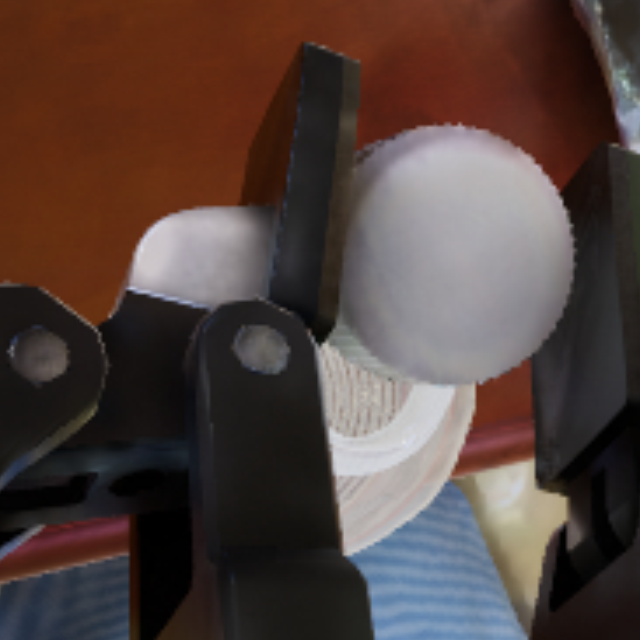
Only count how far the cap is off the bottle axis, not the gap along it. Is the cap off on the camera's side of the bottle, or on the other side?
the other side
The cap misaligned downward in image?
No
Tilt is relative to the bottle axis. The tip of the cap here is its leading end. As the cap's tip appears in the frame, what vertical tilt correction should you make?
Tip tilted down
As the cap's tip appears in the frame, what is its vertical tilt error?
Tip tilted up
